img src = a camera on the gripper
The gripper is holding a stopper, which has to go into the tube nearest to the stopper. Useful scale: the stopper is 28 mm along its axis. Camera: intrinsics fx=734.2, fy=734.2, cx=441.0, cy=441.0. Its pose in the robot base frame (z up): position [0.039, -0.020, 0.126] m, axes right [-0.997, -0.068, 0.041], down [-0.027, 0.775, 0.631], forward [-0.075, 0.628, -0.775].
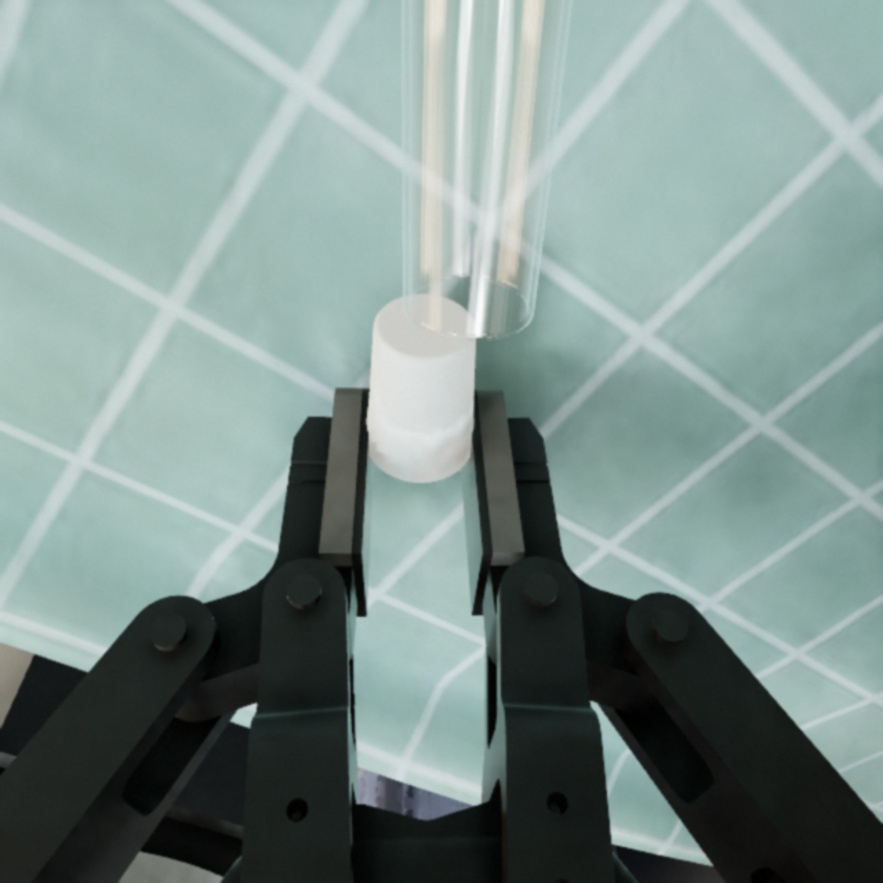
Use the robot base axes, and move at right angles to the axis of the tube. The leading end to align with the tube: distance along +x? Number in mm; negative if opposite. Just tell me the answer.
-6.5
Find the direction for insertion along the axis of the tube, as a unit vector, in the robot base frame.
[0.04, -1.00, 0.00]
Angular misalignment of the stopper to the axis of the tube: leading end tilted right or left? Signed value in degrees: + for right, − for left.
2
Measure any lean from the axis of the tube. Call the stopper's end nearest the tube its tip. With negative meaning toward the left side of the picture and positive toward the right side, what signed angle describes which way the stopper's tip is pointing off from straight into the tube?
+2°
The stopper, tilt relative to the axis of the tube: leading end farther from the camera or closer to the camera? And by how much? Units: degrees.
closer, 11°
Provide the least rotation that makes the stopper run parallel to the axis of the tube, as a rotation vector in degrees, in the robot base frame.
[11, 0, 1]
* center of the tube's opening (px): [468, 307]
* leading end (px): [425, 324]
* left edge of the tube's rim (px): [408, 305]
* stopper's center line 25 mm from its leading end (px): [420, 430]
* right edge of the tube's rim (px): [528, 310]
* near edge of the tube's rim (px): [468, 339]
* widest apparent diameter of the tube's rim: 120 px
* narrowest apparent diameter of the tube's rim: 58 px
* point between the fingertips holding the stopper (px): [418, 446]
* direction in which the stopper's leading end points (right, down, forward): [0.05, -0.64, -0.77]
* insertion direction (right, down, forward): [0.03, -0.78, -0.63]
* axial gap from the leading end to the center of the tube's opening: 3.1 mm
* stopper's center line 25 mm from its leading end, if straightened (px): [422, 449]
